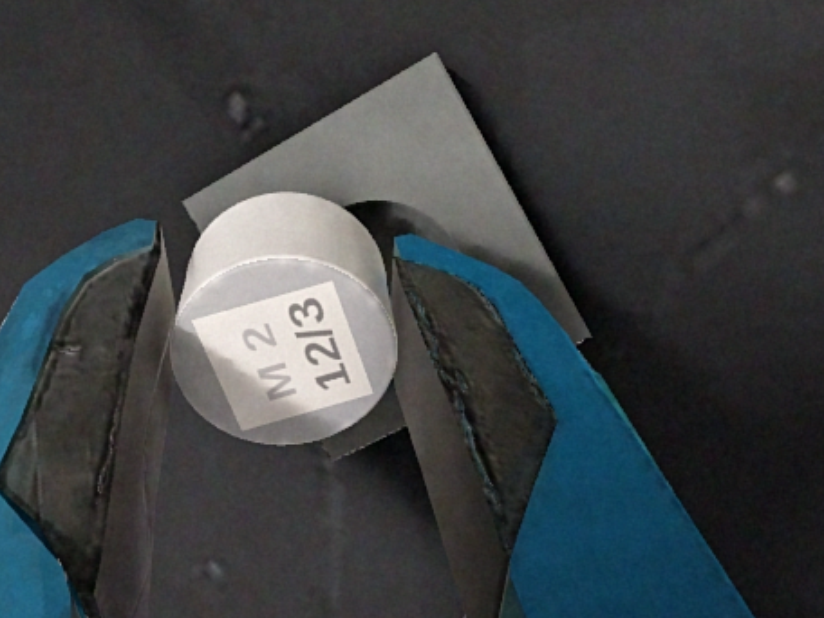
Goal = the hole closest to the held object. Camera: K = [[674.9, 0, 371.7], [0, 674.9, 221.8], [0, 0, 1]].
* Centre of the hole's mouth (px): (377, 292)
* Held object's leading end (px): (287, 283)
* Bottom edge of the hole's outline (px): (377, 381)
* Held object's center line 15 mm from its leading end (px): (287, 321)
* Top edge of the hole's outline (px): (377, 200)
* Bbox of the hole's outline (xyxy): [287, 200, 470, 381]
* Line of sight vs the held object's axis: 29 degrees
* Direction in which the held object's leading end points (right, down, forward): [-0.10, -0.40, 0.91]
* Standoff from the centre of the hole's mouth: 19 mm
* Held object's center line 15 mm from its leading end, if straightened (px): (267, 300)
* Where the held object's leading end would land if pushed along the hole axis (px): (308, 265)
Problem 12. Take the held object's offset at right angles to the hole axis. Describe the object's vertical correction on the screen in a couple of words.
Move it down
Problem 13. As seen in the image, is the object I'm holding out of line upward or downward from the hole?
upward
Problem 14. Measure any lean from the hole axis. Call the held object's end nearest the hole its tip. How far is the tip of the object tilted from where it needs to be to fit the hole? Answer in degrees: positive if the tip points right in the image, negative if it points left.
-14°
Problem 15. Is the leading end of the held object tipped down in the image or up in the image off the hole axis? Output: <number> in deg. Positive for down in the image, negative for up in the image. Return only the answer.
-16
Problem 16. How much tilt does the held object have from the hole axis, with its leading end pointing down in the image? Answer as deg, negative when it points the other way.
-16
